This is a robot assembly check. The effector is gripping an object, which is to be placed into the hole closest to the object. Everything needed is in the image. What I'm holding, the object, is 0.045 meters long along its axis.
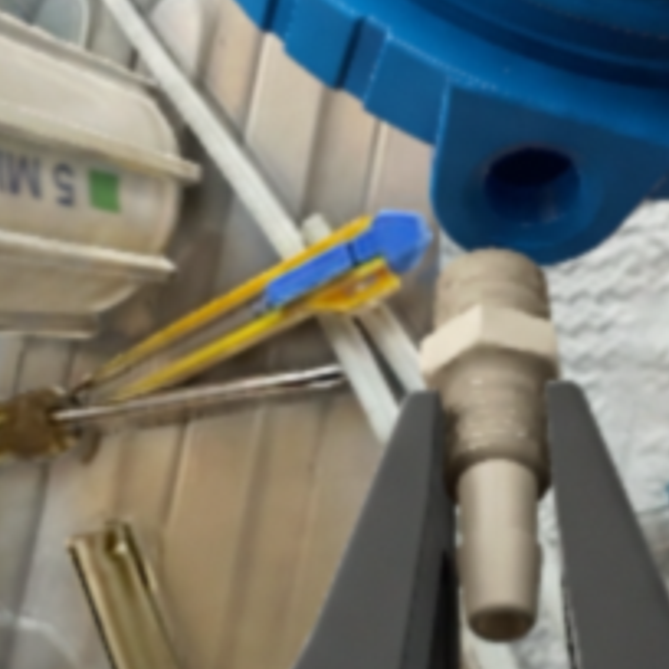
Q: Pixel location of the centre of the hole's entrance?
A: [533, 196]

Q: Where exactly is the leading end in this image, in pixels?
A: [491, 289]

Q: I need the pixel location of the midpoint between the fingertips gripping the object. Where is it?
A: [496, 416]

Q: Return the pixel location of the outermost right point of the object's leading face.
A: [548, 285]

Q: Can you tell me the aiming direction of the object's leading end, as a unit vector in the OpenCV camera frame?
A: [-0.02, -0.60, 0.80]

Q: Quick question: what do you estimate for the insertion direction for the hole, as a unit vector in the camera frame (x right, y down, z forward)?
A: [-0.03, -0.66, 0.75]

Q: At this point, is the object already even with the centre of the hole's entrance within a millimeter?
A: No

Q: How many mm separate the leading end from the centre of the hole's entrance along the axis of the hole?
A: 22.5 mm

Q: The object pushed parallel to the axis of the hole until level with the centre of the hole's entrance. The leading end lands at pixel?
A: [485, 168]

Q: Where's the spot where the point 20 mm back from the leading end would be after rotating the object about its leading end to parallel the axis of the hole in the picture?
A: [498, 425]

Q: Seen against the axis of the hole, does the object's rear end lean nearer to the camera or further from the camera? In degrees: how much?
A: 4° nearer

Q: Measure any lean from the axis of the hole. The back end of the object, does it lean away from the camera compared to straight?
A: No

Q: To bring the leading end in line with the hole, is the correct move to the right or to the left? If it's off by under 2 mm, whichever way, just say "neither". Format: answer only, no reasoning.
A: Right

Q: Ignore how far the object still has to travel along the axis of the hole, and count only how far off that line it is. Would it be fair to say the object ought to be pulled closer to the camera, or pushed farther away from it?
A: pushed

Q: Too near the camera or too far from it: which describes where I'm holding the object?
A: Too near the camera.

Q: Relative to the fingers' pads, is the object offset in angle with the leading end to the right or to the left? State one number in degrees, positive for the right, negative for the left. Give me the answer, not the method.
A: 0
